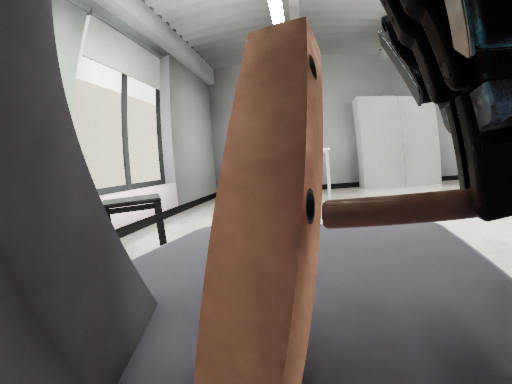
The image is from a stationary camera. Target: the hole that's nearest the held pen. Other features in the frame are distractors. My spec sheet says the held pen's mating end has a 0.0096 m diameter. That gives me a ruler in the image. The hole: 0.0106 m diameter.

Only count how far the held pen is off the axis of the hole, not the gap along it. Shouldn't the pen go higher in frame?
Yes
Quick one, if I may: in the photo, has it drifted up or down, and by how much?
Down, 3 mm
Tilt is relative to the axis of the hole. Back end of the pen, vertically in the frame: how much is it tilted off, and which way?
3°, up
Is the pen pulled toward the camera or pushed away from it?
pulled
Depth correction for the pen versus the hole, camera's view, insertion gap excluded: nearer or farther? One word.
farther
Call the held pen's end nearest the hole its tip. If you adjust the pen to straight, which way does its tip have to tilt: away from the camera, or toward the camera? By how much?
Away from the camera, 3 degrees
